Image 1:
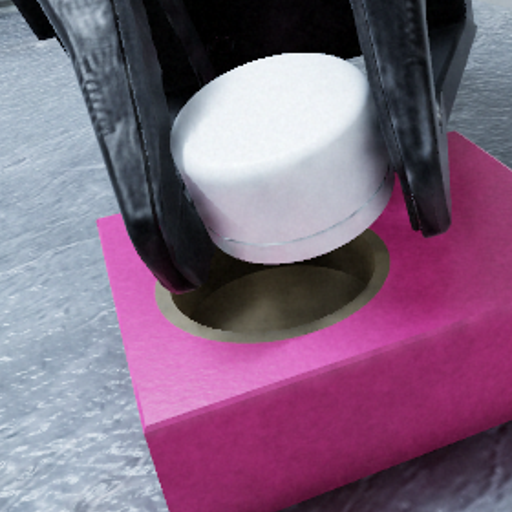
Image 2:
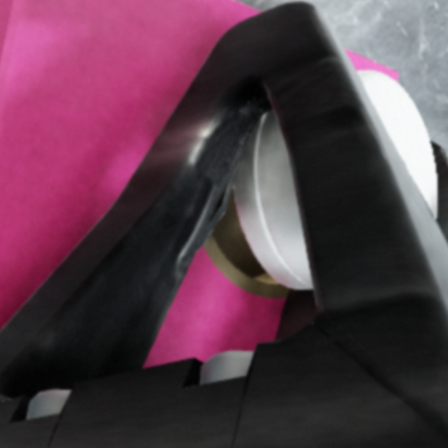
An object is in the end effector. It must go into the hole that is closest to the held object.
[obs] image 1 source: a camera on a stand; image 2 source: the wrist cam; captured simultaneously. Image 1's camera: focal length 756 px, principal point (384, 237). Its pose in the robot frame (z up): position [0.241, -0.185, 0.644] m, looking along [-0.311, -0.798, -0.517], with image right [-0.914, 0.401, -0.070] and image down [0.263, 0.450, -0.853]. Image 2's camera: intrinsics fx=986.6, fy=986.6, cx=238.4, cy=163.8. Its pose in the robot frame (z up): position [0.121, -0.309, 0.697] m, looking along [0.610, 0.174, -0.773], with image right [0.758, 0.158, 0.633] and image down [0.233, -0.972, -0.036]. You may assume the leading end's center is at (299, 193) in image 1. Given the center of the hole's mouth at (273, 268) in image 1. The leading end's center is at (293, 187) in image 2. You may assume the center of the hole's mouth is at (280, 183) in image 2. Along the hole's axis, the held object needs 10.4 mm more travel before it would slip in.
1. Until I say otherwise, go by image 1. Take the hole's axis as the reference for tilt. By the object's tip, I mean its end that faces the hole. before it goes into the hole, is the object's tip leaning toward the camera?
no

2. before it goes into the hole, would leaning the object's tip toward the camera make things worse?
no

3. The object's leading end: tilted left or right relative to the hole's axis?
right

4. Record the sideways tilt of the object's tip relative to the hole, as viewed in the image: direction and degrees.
Right, 10°

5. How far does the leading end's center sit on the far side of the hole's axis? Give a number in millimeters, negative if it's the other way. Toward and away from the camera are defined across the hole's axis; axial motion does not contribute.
4

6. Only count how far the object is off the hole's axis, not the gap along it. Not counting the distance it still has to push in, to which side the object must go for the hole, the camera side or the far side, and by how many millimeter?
To the camera side, 4 mm.

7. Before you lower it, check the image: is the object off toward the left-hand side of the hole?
No

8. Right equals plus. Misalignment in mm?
6 mm
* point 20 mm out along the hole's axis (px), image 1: (253, 151)
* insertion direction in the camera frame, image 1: [0.07, 0.85, 0.52]
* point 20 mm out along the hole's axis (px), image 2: (373, 180)
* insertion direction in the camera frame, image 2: [-0.63, 0.04, 0.77]
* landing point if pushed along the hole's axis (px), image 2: (248, 188)
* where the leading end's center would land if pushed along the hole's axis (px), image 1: (307, 251)
